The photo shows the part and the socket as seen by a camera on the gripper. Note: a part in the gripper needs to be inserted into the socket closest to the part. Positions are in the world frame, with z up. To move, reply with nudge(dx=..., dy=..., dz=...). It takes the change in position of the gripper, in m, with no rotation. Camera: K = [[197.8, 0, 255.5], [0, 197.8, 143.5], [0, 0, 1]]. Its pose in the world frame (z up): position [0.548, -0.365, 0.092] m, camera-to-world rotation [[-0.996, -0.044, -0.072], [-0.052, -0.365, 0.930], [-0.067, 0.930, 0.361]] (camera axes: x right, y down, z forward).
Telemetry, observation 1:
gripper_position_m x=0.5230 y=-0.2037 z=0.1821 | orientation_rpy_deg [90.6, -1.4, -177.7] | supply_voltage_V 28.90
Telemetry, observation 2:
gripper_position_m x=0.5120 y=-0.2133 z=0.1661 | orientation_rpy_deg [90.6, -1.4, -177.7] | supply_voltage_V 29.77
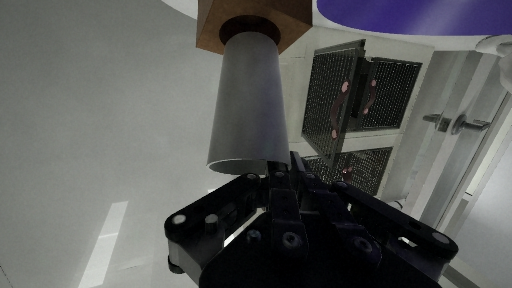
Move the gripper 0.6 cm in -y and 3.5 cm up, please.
nudge(dx=0.0000, dy=-0.0060, dz=0.0350)
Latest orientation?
[90.6, -1.4, -177.7]
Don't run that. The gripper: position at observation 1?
x=0.5230 y=-0.2037 z=0.1821
